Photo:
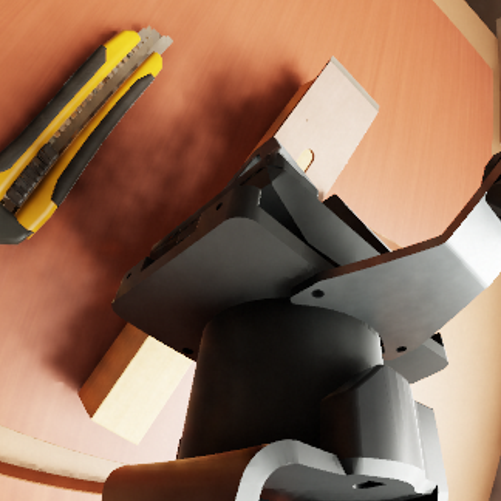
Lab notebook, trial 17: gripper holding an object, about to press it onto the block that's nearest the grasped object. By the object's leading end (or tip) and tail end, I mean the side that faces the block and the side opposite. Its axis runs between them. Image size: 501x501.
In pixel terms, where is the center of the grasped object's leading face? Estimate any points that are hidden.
(275, 199)
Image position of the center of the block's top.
(252, 226)
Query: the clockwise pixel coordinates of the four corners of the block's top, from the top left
(334, 67), (358, 95), (137, 446), (89, 419)
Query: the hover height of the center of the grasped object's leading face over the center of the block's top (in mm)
21.1 mm
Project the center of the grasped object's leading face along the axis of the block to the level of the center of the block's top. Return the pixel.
(253, 203)
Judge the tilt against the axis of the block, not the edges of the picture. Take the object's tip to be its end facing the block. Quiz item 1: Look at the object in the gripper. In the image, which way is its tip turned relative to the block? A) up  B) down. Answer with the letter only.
A
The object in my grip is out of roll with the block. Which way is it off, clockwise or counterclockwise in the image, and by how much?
Counterclockwise, by 4°.
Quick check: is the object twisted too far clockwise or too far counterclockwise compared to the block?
counterclockwise
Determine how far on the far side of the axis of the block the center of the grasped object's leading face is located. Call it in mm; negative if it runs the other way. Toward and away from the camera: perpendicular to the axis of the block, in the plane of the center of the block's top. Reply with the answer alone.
2.9
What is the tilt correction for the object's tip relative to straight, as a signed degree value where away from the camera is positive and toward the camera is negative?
-10°
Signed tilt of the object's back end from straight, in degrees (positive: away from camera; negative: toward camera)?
-10°
